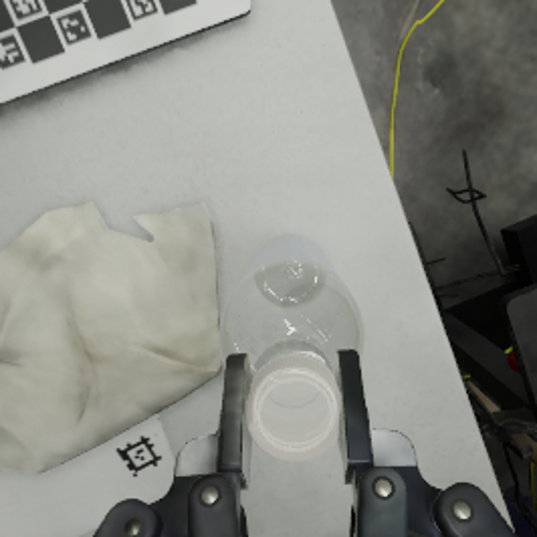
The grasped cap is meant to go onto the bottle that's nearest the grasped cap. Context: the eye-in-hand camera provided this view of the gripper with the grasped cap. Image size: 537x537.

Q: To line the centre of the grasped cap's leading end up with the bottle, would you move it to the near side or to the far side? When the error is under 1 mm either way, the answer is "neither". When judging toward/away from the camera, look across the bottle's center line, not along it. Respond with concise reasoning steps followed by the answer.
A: Leading end at (294,396), bottle at (292,381)
Gap along the axis ≈ 12.5 mm
Pushed straight on, it lands at (294,381)
Its miss has a component of 0.5 px to the far side
Scale that way ≈ 2.5 px/mm
Offset = 0.5 / 2.5 = 0.2 mm
Final answer: neither

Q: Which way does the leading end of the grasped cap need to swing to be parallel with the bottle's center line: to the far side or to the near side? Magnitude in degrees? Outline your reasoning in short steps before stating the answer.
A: If it were straight, the grasped cap would be seen about 25° from end-on
It's seen about 17° from end-on
Its back end leans 25 - 17 = 8° to the near side, so its leading end points to the far side
Final answer: 8° to the near side
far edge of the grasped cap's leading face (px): (295,440)
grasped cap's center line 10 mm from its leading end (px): (294,405)
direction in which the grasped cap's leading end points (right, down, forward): [-0.02, -0.08, 1.00]
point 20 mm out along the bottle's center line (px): (293,406)
